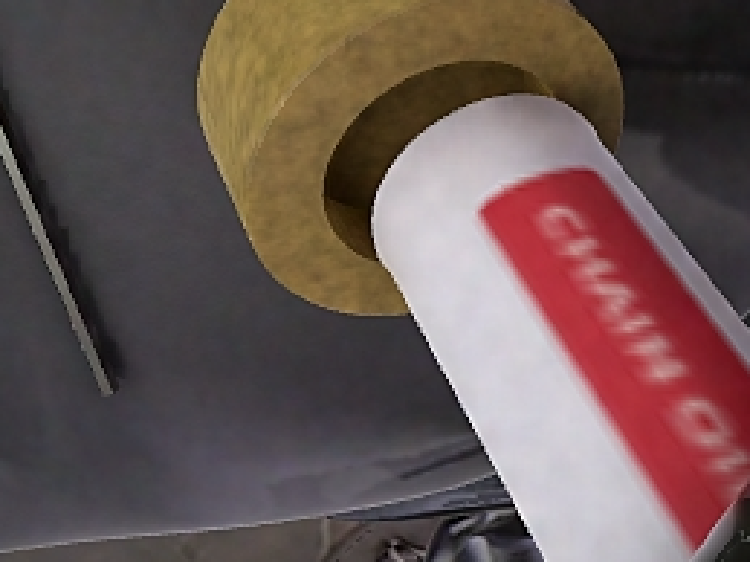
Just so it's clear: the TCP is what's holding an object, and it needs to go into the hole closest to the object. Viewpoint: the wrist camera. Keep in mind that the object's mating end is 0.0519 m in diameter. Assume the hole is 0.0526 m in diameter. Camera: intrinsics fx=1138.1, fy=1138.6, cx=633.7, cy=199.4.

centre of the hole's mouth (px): (449, 168)
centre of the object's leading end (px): (488, 194)
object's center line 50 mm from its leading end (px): (599, 363)
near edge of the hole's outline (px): (393, 85)
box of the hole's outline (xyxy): [323, 60, 563, 265]
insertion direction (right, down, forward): [-0.49, -0.62, 0.62]
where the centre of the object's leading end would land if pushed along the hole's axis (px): (481, 184)
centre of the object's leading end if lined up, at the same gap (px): (455, 179)
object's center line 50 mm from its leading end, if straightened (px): (599, 361)
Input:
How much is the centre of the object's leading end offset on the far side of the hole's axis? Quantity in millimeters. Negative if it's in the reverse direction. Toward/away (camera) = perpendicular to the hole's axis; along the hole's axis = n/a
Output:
9.2
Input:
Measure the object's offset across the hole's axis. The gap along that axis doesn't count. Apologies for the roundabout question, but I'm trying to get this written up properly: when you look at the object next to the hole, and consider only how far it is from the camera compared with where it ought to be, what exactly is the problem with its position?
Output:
It's too far from the camera
